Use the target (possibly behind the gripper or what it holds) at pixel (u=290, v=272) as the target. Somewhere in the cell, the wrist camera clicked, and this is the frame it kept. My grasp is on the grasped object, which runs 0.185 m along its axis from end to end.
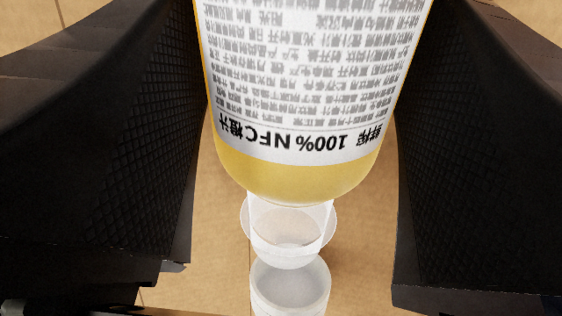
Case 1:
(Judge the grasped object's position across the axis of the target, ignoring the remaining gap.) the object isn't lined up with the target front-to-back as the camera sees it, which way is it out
back, away from the camera

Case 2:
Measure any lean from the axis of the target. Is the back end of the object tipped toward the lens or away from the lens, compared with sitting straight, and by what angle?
Toward the lens, 13.9°

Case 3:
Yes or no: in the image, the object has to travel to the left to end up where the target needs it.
No
